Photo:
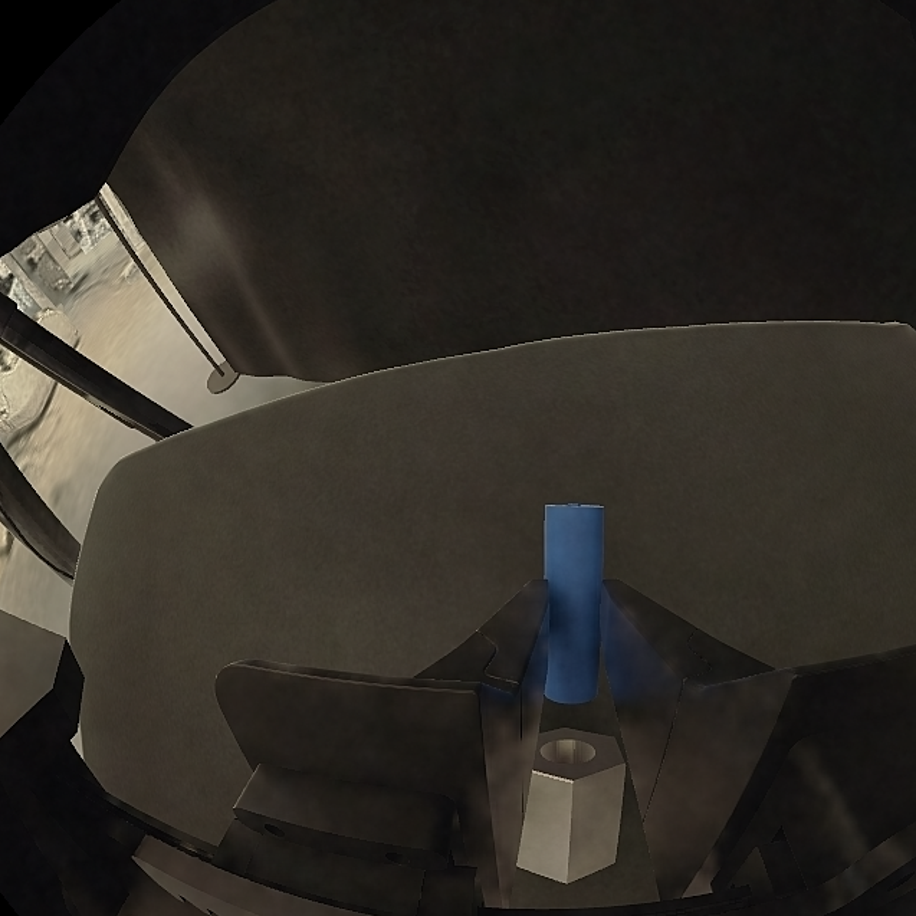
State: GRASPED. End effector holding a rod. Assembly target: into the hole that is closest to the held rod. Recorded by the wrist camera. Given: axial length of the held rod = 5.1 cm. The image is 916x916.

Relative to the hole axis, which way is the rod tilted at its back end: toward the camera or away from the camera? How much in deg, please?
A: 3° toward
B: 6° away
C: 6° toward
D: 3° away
C
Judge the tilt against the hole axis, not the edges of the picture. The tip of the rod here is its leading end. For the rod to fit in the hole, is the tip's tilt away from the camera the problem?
Yes
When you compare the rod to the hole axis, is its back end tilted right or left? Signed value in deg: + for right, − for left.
0
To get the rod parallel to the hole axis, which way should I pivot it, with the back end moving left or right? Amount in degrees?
0°
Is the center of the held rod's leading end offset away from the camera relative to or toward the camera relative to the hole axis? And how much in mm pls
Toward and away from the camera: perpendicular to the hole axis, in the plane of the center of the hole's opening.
toward, 9.2 mm
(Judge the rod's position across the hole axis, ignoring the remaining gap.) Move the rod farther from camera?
Yes
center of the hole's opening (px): (568, 751)
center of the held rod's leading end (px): (570, 695)
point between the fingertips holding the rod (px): (568, 599)
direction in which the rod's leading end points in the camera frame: [0.00, 1.00, 0.05]
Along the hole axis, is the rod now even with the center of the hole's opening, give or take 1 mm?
no
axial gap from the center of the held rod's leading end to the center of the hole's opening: 22.0 mm
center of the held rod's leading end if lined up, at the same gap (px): (570, 684)
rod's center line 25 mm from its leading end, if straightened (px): (572, 604)
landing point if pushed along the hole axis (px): (568, 765)
